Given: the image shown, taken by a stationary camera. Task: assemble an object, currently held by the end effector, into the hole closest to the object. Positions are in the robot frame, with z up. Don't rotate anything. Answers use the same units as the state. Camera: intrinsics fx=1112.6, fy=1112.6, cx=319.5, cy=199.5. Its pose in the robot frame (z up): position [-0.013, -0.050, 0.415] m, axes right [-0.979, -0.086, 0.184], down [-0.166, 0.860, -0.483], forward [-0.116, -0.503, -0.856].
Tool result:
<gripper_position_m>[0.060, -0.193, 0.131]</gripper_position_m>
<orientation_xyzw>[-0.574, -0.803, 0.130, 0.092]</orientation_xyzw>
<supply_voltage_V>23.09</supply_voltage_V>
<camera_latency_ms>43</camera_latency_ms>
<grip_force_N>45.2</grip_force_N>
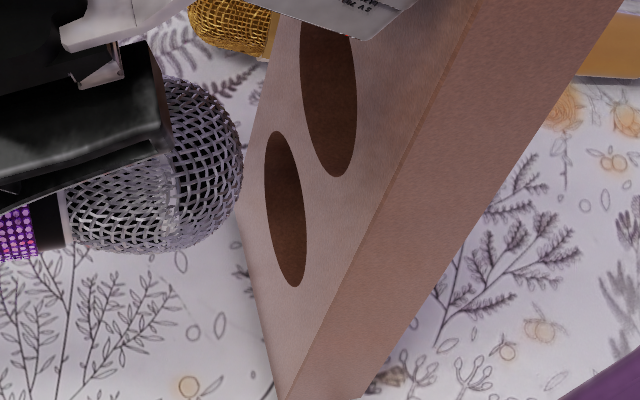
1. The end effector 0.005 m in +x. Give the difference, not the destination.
[0.005, 0.000, 0.000]

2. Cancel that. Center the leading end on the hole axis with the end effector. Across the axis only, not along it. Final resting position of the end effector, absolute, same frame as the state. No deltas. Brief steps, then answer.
Now at [0.060, -0.193, 0.131]
Move by [0.004, -0.011, 0.014]
x: 0.060 + 0.004 = 0.064
y: -0.193 - 0.011 = -0.204
z: 0.131 + 0.014 = 0.145
Final answer: [0.064, -0.204, 0.145]
